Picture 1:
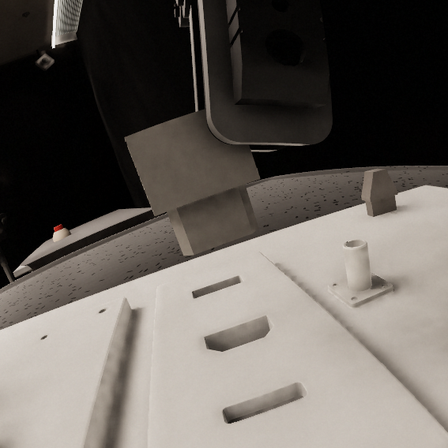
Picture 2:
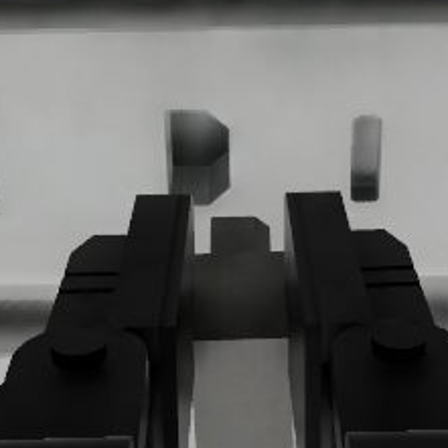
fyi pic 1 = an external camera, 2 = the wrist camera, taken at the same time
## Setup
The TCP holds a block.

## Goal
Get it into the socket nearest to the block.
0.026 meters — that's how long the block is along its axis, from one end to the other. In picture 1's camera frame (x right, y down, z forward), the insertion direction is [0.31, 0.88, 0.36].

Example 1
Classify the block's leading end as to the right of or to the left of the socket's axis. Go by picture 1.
right
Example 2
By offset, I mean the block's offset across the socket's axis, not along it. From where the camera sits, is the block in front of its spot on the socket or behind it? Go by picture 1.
in front
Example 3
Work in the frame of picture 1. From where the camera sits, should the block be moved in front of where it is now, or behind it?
behind
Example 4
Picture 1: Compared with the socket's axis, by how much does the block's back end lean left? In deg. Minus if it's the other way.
1
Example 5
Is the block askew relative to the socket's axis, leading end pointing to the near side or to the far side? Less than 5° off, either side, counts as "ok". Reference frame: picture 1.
ok
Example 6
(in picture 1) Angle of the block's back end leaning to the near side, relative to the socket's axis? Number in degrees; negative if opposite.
0
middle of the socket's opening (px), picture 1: (239, 334)
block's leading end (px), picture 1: (219, 239)
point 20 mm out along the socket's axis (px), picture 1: (217, 266)
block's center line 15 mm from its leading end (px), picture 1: (196, 172)
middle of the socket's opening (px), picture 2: (198, 159)
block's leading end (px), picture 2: (242, 262)
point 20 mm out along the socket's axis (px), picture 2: (193, 238)
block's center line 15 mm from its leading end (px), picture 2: (242, 339)
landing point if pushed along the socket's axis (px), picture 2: (242, 149)
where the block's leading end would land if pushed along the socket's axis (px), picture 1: (251, 346)
